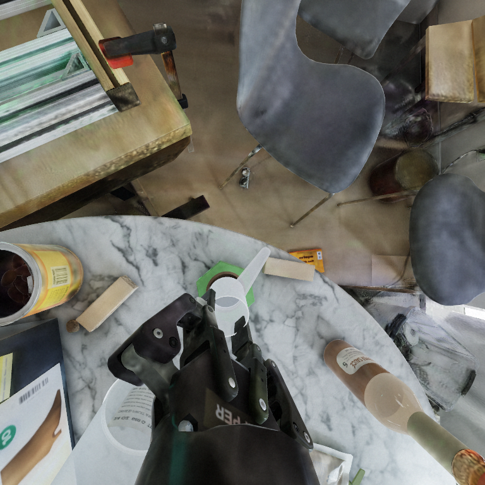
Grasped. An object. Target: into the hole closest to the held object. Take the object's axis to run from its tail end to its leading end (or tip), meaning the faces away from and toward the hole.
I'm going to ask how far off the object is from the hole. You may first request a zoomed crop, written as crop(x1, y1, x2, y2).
crop(180, 250, 280, 350)
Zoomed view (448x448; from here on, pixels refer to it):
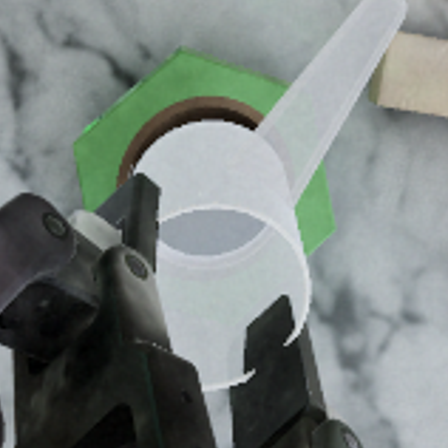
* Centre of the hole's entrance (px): (206, 188)
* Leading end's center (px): (208, 192)
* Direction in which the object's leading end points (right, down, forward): [-0.09, -0.23, 0.97]
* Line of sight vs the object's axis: 28.7°

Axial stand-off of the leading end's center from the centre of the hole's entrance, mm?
Can't tell exactly when looking along the axis: probably 0 to 11 mm. A side view would help.
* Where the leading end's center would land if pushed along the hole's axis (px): (208, 186)
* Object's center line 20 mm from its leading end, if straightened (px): (211, 210)

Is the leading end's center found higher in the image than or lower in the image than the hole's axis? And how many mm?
0 mm

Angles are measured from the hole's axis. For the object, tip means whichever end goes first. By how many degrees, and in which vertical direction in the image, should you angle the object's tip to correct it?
16.1° down

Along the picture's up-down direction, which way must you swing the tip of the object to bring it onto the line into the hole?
Downward
